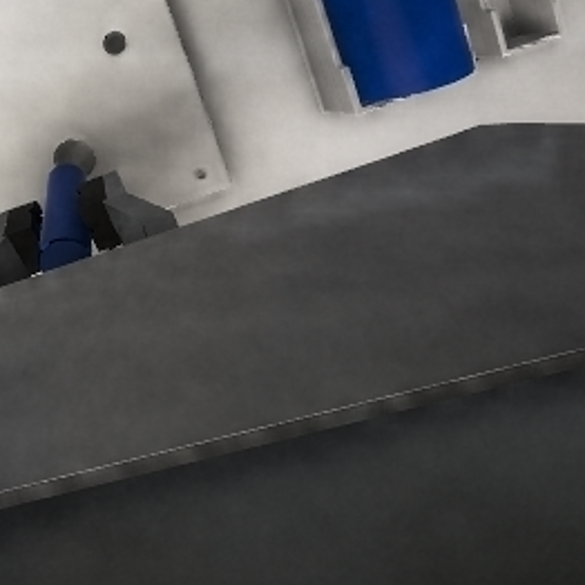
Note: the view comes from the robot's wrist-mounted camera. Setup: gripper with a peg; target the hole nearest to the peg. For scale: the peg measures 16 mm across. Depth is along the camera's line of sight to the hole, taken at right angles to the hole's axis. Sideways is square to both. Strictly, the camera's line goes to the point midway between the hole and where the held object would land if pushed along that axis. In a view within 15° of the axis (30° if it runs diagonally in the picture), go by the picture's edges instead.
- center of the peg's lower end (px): x=67, y=181
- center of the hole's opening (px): x=74, y=160
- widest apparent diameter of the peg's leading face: 39 px
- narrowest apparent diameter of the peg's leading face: 34 px
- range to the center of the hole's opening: 15.4 cm
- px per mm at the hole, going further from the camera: 2.4
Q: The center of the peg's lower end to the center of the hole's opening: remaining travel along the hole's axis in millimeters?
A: Hard to tell when looking along the axis: probably 0 to 5 mm. A side view would help.
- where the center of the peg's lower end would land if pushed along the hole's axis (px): x=67, y=179
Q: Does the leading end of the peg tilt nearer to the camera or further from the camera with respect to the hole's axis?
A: nearer
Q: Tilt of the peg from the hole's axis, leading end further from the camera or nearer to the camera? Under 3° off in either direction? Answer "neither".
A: nearer
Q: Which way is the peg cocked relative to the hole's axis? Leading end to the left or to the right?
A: left
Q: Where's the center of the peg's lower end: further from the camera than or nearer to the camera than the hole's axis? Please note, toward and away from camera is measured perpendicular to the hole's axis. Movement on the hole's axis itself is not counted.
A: further
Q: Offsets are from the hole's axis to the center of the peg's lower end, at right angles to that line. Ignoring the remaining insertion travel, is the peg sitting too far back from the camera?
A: Yes.
